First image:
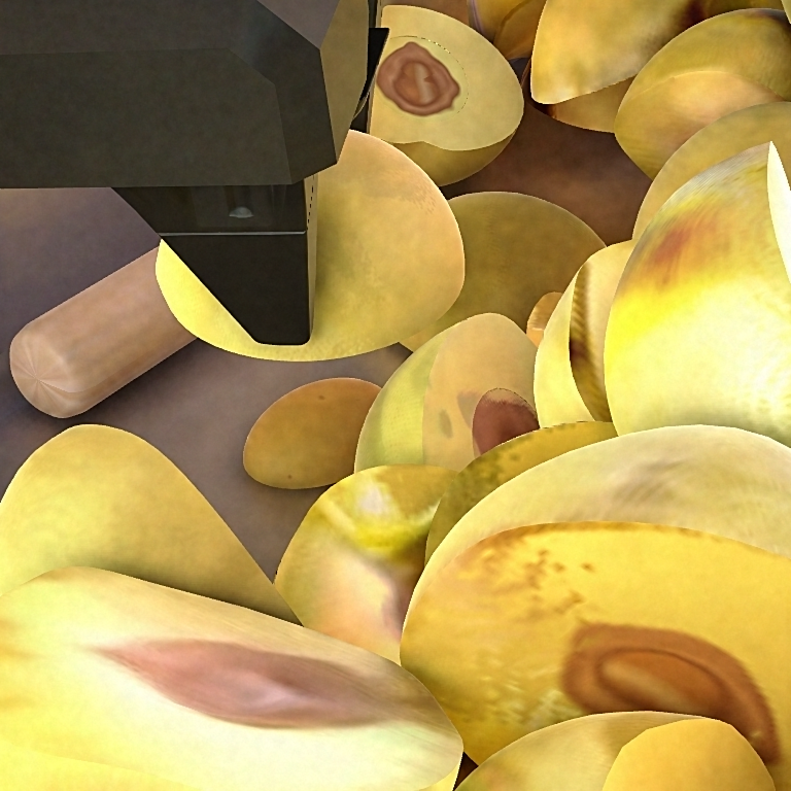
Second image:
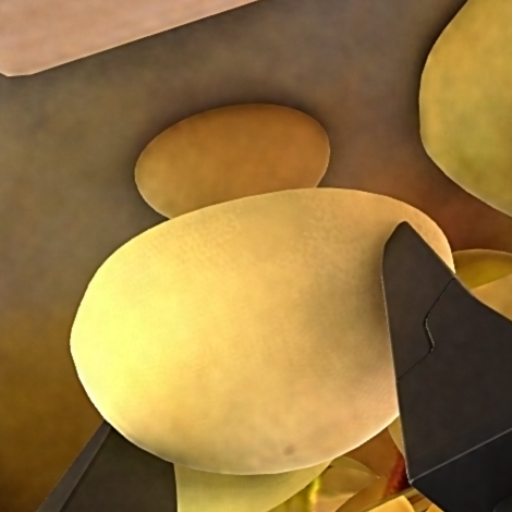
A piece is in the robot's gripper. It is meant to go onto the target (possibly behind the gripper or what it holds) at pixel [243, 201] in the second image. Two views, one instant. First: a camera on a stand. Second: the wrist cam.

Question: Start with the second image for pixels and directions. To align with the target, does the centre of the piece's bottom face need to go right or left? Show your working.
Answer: Leading end at (263, 310), target at (243, 201)
Gap along the axis ≈ 32.4 mm
Pushed straight on, it lands at (230, 197)
Its miss has a component of 11.2 px left
Scale that way ≈ 4.93 px/mm
Offset = 11.2 / 4.93 = 2.3 mm
Final answer: right

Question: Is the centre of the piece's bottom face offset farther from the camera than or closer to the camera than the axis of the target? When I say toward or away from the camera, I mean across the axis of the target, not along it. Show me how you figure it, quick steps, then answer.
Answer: The second image: leading end at (263, 310), target at (243, 201)
The first image: leading end at (313, 271), target at (325, 396)
Let g be the gap along the axis, d the offset away from the second image's camera, and s the offset to the right in the second image
s ≈ -2.3 mm
In the second image it looks 19.7 mm out along the axis: 0.66 g + 0.75 d + 0.01 s = 19.7
In the first image it looks 26.4 mm out along the axis: 0.82 g - 0.34 d + 0.45 s = 26.4
Solving: g = 32.5 mm, d = -2.3 mm
Final answer: closer

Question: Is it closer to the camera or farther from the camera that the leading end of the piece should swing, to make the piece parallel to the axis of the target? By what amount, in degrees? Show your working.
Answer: Leading end at (263, 310)
20 mm back along its center line: (289, 401)
If it were straight, that would be at (288, 395)
The difference has a component of 6.9 px farther from the camera
At about 3.62 px/mm, that's 6.9 / 3.62 = 1.9 mm
Its rear end leans asin(1.9 / 20) = 5° that way, so its leading end points closer to the camera
Final answer: farther, 5°
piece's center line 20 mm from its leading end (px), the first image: (321, 191)
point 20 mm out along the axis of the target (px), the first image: (326, 320)
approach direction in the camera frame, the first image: [-0.04, 0.82, 0.57]
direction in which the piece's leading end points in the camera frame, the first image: [-0.11, 0.78, 0.61]
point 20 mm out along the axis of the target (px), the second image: (263, 268)
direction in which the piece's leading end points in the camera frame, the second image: [-0.22, -0.78, 0.58]
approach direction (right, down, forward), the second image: [-0.21, -0.73, 0.66]
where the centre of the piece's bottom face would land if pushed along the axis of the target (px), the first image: (311, 397)

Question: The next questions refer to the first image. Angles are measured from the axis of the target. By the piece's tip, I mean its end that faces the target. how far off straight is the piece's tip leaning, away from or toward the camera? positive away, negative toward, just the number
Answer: +4°
